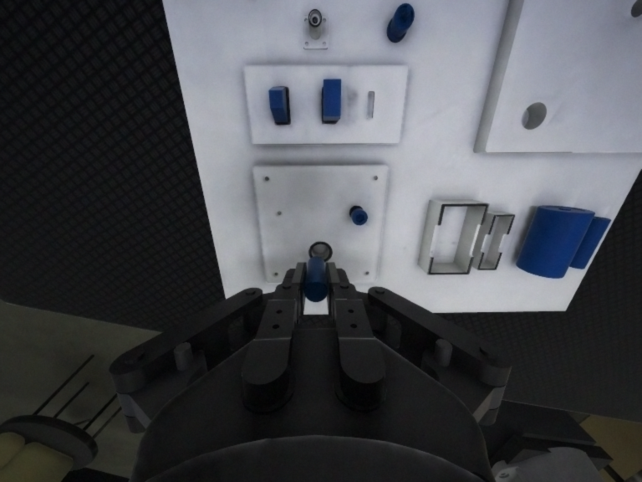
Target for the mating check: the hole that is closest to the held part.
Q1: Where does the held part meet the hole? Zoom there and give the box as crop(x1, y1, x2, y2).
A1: crop(270, 210, 370, 310)
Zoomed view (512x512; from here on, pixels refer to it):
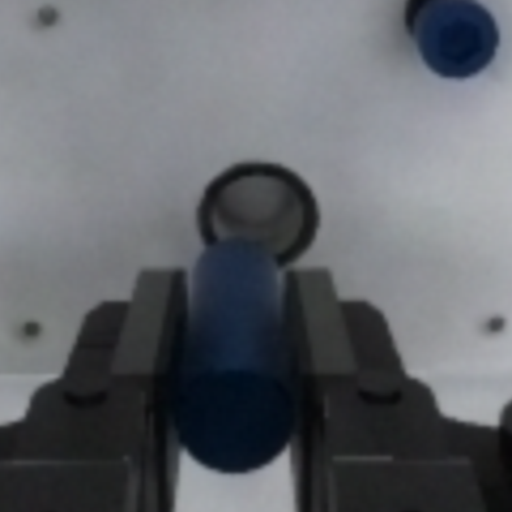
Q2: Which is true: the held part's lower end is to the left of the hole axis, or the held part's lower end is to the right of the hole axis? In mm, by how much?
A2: 3.9 mm left
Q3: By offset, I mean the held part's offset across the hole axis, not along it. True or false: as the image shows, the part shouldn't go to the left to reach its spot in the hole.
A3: True
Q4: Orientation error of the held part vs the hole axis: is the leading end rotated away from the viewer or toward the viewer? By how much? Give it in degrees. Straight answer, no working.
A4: 6° away
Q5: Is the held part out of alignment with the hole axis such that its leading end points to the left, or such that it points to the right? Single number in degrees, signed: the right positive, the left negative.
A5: 0
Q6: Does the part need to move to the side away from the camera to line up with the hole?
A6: No
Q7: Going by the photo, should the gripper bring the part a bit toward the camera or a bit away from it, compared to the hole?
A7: A bit toward the camera, 5.4 mm.
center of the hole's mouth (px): x=257, y=218
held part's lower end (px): x=235, y=279
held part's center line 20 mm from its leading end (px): x=235, y=327
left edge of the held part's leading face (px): x=191, y=279
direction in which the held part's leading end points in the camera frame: [-0.02, -0.26, 0.97]
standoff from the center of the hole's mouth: 13.8 mm
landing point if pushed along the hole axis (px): x=236, y=244
